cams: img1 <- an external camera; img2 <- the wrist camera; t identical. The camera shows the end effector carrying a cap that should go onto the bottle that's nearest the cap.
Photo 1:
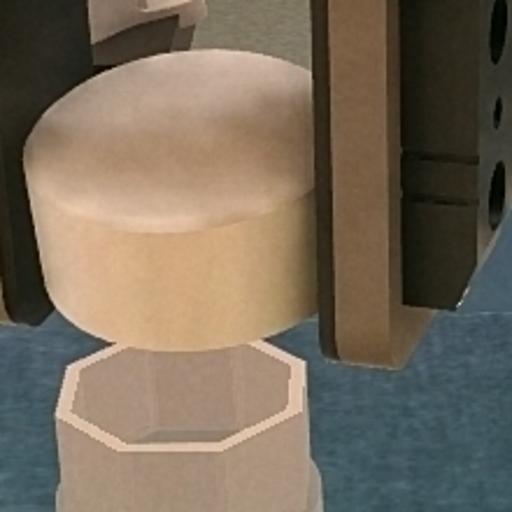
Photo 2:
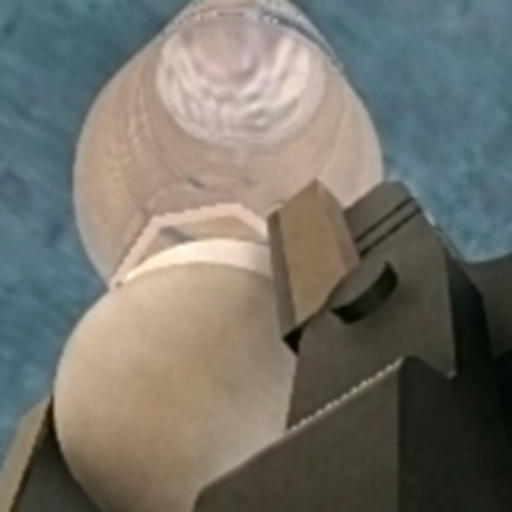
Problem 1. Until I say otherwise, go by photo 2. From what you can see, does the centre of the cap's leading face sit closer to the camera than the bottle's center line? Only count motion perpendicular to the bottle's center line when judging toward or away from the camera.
no
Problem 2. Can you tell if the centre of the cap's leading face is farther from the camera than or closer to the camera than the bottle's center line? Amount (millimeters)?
farther, 4 mm
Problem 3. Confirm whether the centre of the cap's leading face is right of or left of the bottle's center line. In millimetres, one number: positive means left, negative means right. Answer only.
-2
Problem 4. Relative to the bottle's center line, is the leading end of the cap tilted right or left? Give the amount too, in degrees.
right, 7°
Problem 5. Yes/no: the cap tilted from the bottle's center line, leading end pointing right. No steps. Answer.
yes
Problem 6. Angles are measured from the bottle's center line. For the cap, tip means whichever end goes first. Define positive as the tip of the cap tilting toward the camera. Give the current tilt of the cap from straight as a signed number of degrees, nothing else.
-6
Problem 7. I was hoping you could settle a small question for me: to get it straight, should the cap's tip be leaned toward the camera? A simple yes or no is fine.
Yes
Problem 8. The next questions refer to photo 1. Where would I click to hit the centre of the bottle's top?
[182, 388]
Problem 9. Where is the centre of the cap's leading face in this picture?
[203, 253]
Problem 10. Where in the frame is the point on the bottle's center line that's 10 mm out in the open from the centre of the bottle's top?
[175, 295]
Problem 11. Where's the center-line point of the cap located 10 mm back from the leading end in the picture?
[191, 165]
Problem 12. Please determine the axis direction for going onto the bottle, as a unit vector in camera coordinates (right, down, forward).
[0.06, 0.89, 0.45]
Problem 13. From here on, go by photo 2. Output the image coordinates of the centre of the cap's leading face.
[223, 378]
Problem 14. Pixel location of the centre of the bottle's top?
[214, 303]
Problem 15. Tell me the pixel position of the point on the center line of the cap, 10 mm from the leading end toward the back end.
[209, 407]
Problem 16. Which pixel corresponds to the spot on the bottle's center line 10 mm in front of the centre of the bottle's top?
[210, 334]
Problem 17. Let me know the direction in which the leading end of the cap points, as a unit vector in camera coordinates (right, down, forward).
[0.11, -0.31, 0.94]
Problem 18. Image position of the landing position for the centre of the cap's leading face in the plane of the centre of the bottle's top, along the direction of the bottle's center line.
[227, 335]
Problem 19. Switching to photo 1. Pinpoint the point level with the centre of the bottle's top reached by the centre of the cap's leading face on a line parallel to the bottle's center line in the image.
[211, 369]
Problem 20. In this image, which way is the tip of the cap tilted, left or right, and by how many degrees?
Right, 3 degrees
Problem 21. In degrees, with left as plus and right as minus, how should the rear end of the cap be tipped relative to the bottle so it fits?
-3°
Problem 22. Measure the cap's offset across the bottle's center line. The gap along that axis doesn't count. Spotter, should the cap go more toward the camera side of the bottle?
Yes
